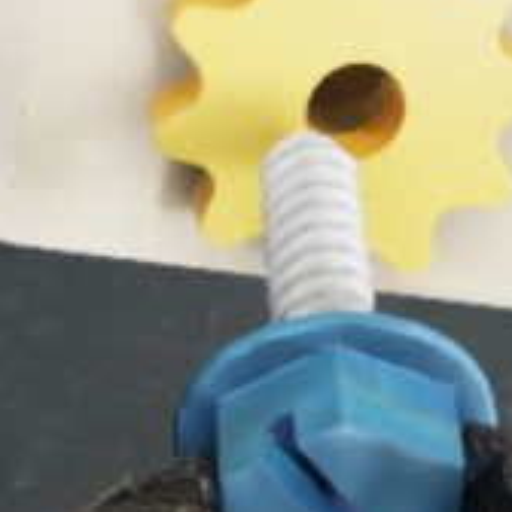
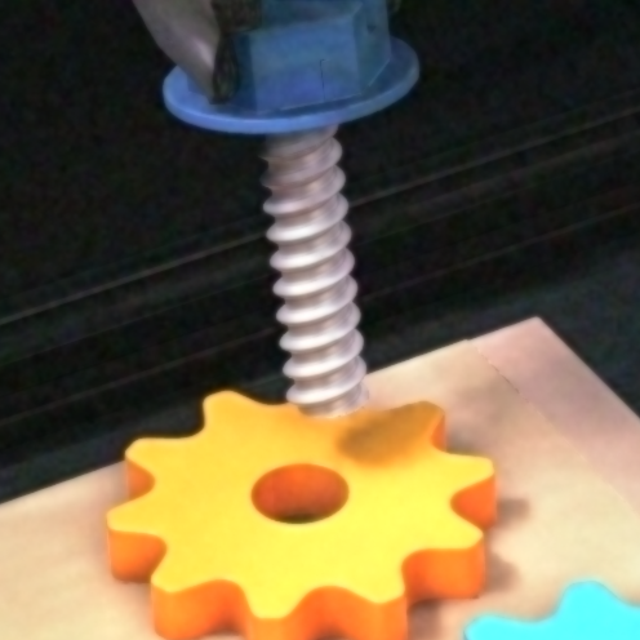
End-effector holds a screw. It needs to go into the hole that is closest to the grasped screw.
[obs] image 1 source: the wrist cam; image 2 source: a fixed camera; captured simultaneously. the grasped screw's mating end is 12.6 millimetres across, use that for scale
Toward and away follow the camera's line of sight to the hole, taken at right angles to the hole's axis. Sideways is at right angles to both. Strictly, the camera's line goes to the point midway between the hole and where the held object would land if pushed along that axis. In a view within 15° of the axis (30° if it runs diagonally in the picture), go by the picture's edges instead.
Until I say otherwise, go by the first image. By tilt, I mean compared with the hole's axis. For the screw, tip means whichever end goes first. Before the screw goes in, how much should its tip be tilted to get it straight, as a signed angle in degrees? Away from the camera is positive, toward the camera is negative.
+9°

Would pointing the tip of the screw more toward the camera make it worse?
Yes

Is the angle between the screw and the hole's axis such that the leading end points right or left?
right

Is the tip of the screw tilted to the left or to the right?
The tip is tilted to the right.
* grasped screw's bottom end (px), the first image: [302, 166]
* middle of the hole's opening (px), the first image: [355, 112]
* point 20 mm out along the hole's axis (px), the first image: [385, 177]
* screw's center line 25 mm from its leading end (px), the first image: [314, 296]
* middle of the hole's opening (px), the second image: [300, 492]
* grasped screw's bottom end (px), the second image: [331, 402]
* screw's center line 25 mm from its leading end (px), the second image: [311, 234]
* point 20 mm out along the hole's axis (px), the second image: [292, 375]
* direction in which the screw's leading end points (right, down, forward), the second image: [0.11, 0.89, 0.43]
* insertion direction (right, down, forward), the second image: [0.05, 0.79, 0.62]
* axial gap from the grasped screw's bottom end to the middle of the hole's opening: 10 mm
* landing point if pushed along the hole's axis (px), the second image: [334, 457]
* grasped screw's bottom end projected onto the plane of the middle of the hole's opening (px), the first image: [291, 136]

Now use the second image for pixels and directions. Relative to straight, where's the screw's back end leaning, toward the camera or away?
It's leaning away from the camera.

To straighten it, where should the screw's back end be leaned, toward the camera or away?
It should be leaned toward the camera.
